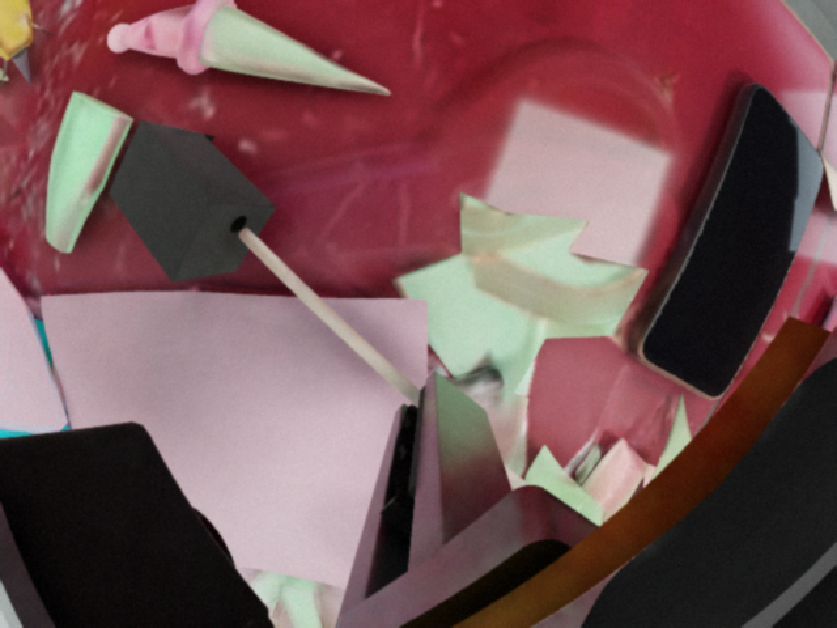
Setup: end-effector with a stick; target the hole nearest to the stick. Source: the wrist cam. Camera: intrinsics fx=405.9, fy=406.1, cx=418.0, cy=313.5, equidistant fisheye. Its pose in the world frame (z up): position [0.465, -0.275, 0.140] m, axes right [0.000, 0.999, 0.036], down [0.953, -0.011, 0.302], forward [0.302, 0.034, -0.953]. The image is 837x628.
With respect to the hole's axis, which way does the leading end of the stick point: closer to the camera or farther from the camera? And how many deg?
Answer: farther, 1 degree
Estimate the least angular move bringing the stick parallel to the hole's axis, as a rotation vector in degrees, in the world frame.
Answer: [0, 1, -2]
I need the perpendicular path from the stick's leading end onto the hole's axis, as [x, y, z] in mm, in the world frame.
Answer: [-0.6, 0.5, 0.0]
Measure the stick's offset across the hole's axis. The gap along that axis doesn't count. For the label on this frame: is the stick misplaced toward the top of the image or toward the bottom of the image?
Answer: Bottom
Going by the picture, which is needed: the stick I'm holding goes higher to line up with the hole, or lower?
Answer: higher
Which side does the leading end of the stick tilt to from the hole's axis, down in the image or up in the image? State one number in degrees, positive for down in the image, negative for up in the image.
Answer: 1
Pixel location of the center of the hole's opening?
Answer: [238, 224]
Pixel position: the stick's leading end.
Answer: [243, 232]
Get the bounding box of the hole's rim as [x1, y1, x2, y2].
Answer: [230, 215, 246, 232]
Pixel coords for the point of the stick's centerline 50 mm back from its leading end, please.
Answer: [354, 340]
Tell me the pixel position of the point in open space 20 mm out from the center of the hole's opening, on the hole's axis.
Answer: [277, 264]
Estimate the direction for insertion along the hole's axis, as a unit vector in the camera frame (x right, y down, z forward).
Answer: [-0.73, -0.68, 0.07]
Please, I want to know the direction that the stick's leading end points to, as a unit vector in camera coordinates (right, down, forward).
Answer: [-0.74, -0.66, 0.08]
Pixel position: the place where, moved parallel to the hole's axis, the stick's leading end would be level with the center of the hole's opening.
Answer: [237, 226]
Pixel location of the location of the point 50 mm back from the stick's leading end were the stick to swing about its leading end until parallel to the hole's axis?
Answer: [351, 343]
